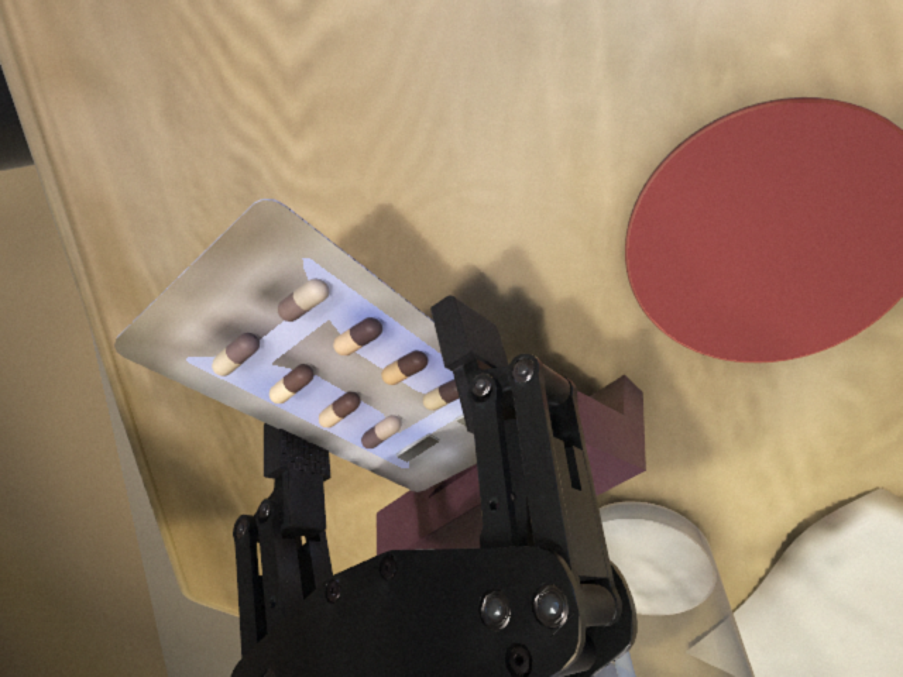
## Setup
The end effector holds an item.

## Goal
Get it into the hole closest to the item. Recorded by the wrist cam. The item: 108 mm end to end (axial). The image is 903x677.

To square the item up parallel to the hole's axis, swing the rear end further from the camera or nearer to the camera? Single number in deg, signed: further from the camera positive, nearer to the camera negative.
+6.9
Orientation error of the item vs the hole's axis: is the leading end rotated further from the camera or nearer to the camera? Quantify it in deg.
6.9 deg further
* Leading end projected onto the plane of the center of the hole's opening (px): (502, 464)
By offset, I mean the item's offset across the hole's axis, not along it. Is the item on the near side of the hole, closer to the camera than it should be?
Yes
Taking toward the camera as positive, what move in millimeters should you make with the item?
-11 mm
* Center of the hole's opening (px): (480, 460)
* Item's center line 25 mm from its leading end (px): (437, 430)
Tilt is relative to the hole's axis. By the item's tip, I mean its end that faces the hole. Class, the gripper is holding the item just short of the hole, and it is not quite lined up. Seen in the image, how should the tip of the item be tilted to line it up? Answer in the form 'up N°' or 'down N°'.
up 7.1°
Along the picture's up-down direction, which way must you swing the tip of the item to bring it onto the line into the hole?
Upward
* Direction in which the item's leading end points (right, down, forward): [0.63, 0.49, 0.60]
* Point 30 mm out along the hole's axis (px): (414, 437)
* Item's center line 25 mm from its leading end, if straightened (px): (427, 437)
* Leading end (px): (485, 458)
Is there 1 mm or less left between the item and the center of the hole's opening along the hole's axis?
No
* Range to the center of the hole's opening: 19.2 cm
